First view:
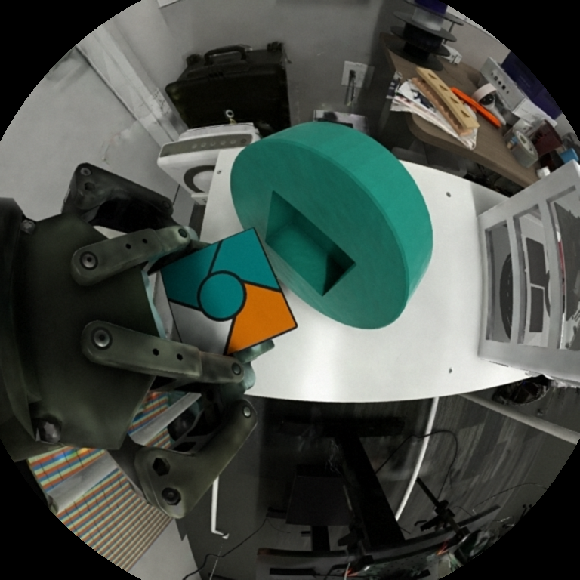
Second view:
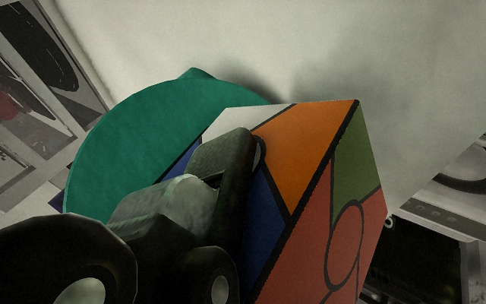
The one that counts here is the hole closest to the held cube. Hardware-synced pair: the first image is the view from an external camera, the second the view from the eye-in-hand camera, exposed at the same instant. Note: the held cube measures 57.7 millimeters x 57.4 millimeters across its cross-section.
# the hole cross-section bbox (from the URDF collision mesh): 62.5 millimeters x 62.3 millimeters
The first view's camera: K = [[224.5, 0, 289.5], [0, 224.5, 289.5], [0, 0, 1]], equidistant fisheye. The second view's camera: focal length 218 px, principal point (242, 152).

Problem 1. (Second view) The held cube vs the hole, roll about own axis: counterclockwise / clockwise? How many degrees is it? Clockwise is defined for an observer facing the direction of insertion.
0°
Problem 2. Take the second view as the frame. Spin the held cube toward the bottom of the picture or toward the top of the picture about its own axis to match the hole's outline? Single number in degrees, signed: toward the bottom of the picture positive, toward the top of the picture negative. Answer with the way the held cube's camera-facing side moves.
0
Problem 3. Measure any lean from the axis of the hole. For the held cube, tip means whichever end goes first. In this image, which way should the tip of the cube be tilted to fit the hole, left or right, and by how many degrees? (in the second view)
Right, 22 degrees
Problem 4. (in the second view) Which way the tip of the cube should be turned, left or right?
It should be turned to the right.
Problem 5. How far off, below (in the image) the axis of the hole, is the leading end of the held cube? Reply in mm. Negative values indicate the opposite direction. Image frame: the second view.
-7
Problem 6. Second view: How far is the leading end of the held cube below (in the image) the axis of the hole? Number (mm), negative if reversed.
-7
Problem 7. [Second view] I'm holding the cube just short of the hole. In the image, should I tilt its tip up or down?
Down
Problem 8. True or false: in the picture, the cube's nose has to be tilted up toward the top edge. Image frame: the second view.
False
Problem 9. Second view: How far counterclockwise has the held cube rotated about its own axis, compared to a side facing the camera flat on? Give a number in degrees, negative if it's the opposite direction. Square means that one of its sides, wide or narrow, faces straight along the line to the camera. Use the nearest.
-18
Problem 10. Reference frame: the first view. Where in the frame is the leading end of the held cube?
(275, 286)
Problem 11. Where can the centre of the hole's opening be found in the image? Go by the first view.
(301, 250)
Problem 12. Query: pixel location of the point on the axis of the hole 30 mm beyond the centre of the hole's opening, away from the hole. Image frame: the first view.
(268, 280)
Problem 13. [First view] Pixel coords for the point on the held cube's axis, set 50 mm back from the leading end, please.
(202, 317)
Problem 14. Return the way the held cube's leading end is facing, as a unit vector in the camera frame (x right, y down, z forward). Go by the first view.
[0.91, -0.38, 0.13]
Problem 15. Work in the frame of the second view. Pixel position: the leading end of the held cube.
(223, 193)
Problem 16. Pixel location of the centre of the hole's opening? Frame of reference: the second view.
(212, 198)
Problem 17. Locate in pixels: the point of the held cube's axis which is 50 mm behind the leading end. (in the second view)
(321, 234)
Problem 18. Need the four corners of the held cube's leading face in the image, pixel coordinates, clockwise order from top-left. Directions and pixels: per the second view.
(225, 106), (277, 181), (221, 273), (130, 213)
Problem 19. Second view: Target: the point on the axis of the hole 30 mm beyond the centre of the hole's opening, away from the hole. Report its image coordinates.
(226, 208)
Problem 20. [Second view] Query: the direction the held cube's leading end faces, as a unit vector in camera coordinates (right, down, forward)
[-0.67, -0.11, 0.74]
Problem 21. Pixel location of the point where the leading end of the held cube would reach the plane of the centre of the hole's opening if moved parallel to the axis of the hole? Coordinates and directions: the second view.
(210, 187)
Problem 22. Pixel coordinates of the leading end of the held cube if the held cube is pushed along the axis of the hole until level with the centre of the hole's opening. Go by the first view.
(305, 258)
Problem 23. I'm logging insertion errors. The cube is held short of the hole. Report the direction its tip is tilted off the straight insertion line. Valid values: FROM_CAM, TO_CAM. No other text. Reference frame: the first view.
TO_CAM
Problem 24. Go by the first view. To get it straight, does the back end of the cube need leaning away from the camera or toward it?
Toward the camera
